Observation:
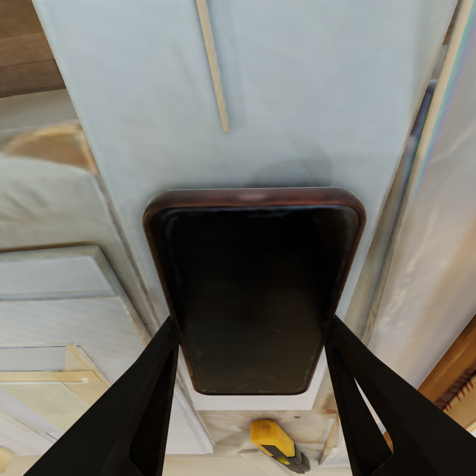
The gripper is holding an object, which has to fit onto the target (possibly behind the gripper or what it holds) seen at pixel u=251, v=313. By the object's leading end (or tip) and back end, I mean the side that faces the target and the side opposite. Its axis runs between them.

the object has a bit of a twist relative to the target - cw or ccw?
cw
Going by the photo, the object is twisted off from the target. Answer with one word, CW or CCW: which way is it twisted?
CW
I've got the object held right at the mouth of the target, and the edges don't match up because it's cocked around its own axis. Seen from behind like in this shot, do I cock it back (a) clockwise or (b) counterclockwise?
b
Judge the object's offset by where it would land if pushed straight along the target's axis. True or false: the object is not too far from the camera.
True
